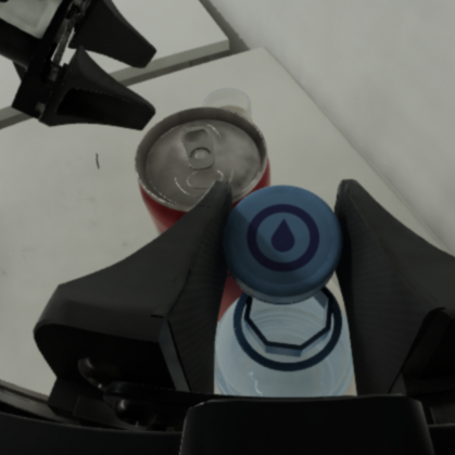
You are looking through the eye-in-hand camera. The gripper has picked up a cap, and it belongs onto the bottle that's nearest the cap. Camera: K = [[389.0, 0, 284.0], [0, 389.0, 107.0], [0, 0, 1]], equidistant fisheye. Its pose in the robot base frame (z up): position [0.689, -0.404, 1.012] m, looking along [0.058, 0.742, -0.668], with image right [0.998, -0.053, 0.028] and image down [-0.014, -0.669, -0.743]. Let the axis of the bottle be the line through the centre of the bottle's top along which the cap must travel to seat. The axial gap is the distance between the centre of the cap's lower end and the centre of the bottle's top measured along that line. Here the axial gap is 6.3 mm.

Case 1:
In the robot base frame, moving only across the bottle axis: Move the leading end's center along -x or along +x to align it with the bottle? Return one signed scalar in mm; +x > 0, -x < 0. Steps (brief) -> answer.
Move right ≈ 3.3 mm, along [0.99, -0.13, 0.00]
Move farther from the camera ≈ -14.8 mm, along [0.13, 0.99, 0.00]
x: 3.3 × 0.99 + -14.8 × 0.13 = 1.3 mm
Final answer: 1.3
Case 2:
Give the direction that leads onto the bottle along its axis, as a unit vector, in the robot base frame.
[0.00, 0.00, -1.00]
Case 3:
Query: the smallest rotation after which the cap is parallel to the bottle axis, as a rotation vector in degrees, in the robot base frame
[-11, 0, 0]
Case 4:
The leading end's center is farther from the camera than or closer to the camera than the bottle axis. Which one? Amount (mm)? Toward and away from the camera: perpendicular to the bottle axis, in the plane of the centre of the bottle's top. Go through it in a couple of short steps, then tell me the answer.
Leading end at (281, 251), bottle at (289, 308)
Gap along the axis ≈ 6.3 mm
Pushed straight on, it lands at (281, 260)
Its miss has a component of 46.6 px farther from the camera
Scale that way ≈ 3.15 px/mm
Offset = 46.6 / 3.15 = 14.8 mm
Final answer: 14.8 mm farther
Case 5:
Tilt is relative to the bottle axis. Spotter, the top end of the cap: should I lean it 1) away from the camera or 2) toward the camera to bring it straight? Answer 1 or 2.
1
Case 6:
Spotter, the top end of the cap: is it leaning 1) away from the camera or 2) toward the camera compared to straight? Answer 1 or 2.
2
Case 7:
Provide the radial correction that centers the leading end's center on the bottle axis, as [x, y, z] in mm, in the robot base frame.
[1.4, -15.1, 0.0]
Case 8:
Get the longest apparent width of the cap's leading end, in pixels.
111
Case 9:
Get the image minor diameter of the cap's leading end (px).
104
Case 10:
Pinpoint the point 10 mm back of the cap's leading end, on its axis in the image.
(282, 240)
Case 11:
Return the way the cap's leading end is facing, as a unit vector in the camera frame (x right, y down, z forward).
[-0.03, 0.60, 0.80]
